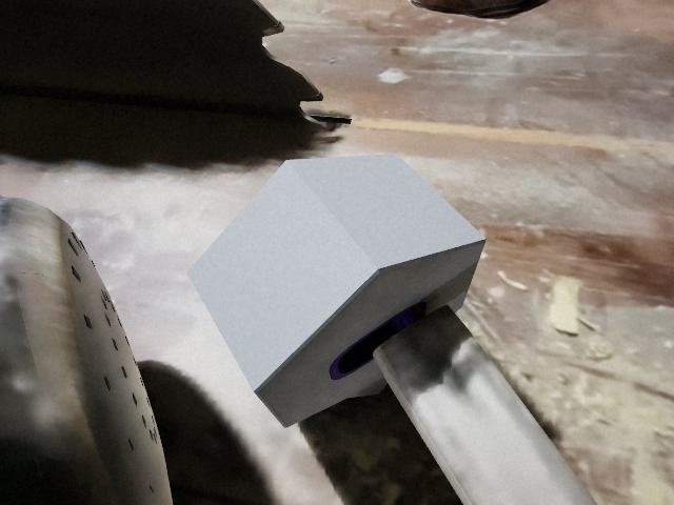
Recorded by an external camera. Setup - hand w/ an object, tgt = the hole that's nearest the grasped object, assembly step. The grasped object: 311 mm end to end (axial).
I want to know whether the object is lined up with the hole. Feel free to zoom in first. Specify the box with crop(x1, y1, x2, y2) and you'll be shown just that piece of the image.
crop(310, 190, 580, 460)
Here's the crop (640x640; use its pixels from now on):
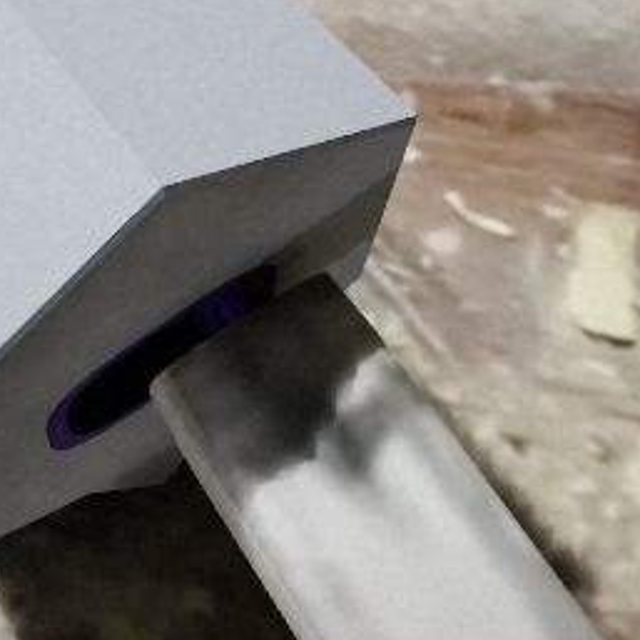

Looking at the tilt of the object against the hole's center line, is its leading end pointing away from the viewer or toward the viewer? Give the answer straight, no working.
Toward

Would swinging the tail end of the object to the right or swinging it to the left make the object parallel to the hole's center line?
Right

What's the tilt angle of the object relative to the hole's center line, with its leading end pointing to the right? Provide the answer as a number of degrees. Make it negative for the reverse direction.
4

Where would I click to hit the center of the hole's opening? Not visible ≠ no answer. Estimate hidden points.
[165, 358]

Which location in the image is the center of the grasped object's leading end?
[234, 328]

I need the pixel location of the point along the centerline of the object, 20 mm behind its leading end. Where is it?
[337, 477]

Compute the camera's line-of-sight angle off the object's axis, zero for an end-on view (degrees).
82

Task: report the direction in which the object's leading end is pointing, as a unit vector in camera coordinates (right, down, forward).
[-0.52, -0.78, 0.35]

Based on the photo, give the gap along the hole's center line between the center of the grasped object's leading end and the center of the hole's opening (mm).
2.3

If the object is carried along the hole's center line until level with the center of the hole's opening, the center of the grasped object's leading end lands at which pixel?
[222, 313]
